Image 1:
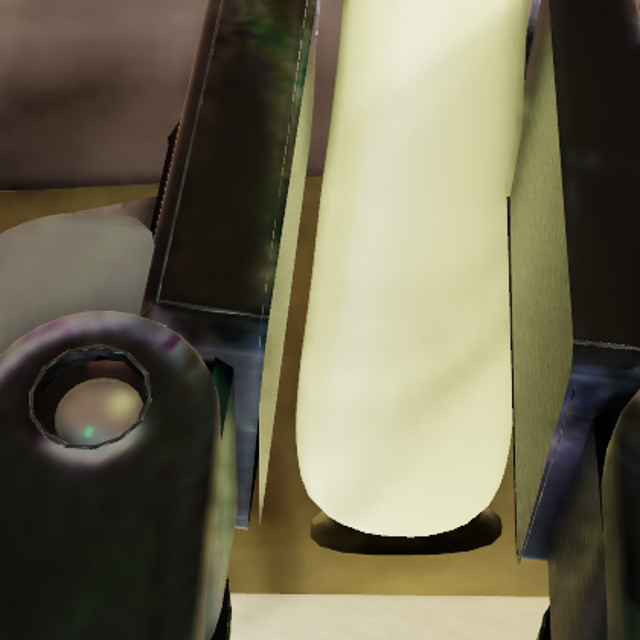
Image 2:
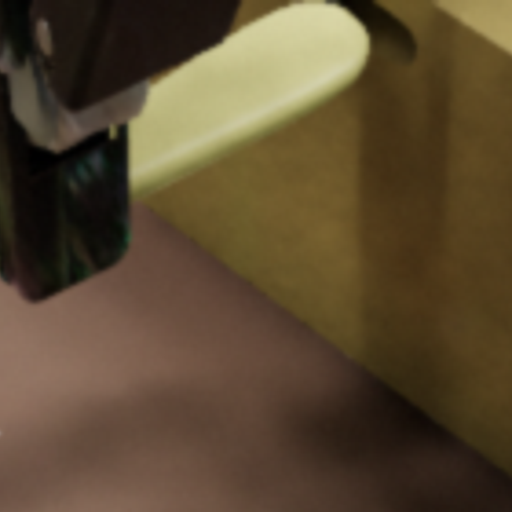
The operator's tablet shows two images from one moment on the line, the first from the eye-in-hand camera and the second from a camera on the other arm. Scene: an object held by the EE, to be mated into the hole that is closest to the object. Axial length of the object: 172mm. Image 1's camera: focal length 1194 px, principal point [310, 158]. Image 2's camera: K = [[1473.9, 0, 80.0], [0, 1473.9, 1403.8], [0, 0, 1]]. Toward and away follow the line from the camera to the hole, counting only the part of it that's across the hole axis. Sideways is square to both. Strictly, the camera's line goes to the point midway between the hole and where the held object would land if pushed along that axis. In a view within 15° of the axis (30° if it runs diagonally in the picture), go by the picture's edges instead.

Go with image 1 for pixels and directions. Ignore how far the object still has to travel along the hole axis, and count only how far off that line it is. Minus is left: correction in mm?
1.1 mm
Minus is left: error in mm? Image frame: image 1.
-1.1 mm
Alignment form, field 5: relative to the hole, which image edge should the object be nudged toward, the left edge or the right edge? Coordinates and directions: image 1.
Right edge
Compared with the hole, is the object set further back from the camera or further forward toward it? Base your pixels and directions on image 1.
Further forward
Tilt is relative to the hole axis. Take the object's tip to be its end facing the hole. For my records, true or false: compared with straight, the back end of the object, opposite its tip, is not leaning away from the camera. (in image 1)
False
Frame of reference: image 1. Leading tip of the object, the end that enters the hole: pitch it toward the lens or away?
Away
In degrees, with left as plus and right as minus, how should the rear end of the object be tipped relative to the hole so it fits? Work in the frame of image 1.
+10°
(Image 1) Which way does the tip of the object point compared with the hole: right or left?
Left
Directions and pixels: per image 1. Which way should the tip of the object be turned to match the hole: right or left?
Right
